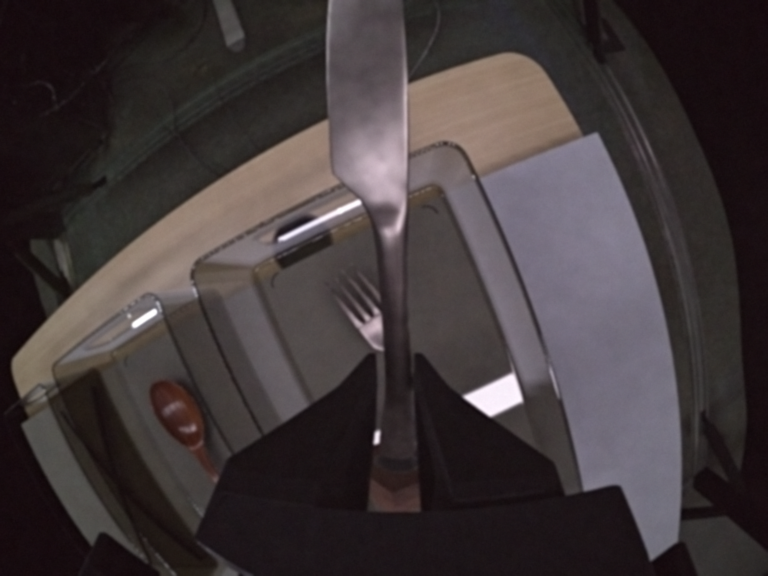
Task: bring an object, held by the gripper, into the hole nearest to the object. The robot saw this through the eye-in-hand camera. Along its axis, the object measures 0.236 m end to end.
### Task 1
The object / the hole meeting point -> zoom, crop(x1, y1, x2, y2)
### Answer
crop(350, 370, 480, 500)
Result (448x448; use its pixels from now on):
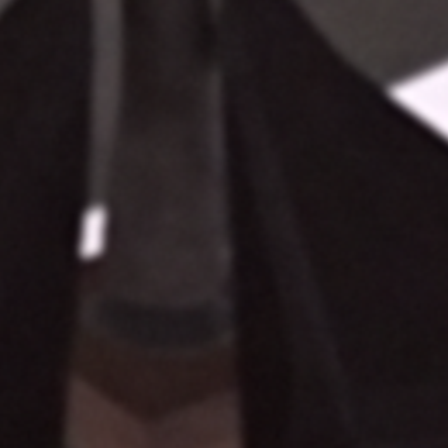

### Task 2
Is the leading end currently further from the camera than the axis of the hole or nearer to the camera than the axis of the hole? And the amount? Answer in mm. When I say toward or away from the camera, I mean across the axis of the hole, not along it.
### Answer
nearer, 2.9 mm

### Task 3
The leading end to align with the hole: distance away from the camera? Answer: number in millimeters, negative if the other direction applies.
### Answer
2.9

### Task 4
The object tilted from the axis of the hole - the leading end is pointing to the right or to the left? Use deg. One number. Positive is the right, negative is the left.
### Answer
-1

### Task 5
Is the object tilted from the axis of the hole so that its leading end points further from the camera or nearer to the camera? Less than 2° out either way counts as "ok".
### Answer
nearer

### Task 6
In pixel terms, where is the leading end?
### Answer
[162, 301]

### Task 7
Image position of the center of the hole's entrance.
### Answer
[160, 319]

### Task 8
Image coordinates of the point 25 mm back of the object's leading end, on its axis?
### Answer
[158, 205]

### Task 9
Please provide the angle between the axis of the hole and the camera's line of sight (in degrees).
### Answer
25°

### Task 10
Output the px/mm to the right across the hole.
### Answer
6.5

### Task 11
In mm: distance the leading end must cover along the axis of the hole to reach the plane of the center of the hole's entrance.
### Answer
12.5 mm

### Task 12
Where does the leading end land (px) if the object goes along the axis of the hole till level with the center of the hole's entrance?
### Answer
[165, 335]

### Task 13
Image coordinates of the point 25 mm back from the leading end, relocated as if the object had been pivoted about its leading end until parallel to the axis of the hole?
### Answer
[155, 219]
